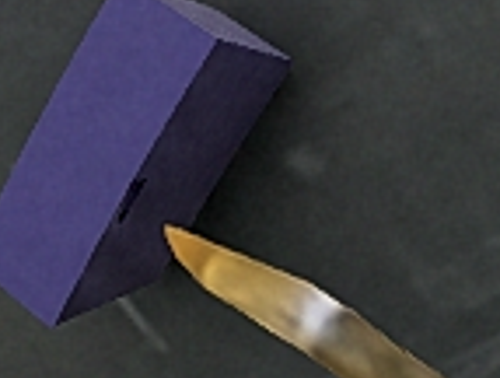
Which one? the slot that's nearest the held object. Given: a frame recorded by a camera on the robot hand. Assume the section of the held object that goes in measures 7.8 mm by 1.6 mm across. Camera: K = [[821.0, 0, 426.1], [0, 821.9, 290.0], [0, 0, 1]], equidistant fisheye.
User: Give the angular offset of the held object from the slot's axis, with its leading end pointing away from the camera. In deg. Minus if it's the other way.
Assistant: -1
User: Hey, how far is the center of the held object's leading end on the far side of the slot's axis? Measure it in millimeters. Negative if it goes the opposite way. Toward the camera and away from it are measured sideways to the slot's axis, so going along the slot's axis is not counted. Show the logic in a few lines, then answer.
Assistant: Leading end at x=163, y=227, slot at x=130, y=201
Gap along the axis ≈ 8.9 mm
Pushed straight in, it lands at x=127, y=200
Its miss has a component of 3.4 px nearer to the camera
Scale that way ≈ 1.77 px/mm
Offset = 3.4 / 1.77 = 1.9 mm
Answer: -1.9
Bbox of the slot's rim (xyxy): [116, 178, 146, 222]
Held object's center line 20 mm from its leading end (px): x=250, y=291
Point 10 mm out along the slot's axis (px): x=171, y=231
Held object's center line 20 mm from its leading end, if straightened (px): x=250, y=292
